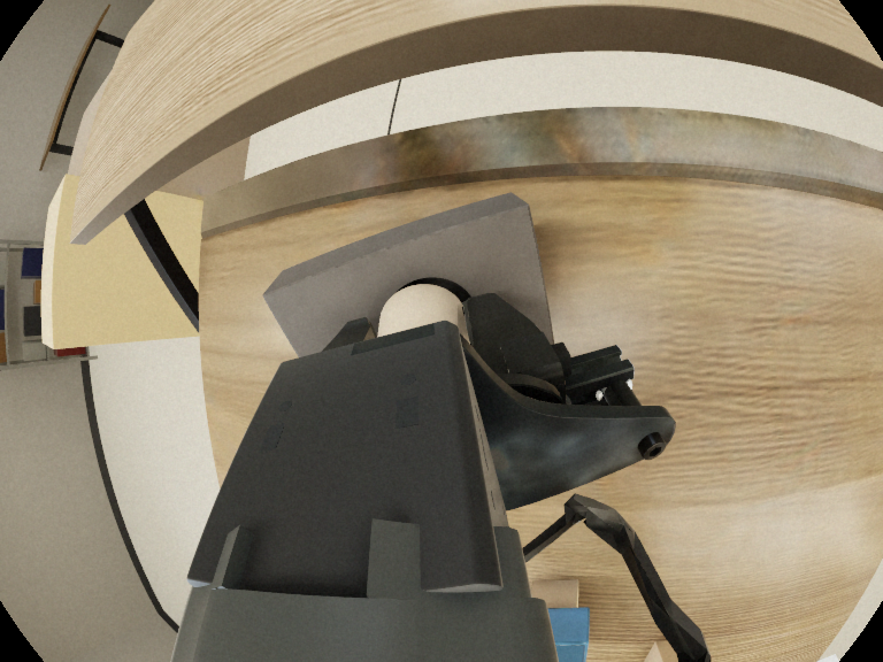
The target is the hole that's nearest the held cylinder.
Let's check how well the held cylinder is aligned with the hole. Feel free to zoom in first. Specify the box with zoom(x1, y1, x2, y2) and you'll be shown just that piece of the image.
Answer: zoom(290, 210, 500, 420)
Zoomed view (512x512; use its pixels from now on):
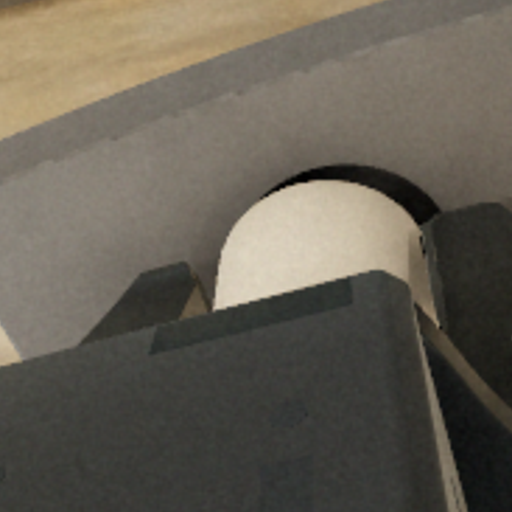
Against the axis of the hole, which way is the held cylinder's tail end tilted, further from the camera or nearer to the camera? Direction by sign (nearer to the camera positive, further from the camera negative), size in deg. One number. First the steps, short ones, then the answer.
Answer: If it were straight, the held cylinder would be seen about 30° from end-on
It's seen about 31° from end-on
Its tail end leans 31 - 30 = 1° further from the camera, so its leading end points nearer to the camera
=> -1
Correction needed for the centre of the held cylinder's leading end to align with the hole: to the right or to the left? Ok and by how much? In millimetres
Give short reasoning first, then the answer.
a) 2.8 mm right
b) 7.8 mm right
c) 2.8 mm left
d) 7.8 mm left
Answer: Leading end at [324, 273], hole at [343, 266]
Gap along the axis ≈ 1.9 mm
Pushed straight in, it lands at [324, 267]
Its miss has a component of 19.1 px to the left
Scale that way ≈ 6.84 px/mm
Offset = 19.1 / 6.84 = 2.8 mm
=> a
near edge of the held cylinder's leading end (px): [318, 177]
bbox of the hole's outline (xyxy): [231, 164, 455, 357]
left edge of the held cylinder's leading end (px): [220, 280]
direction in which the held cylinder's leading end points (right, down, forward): [-0.07, -0.53, 0.84]
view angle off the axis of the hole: 30°
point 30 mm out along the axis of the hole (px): [354, 394]
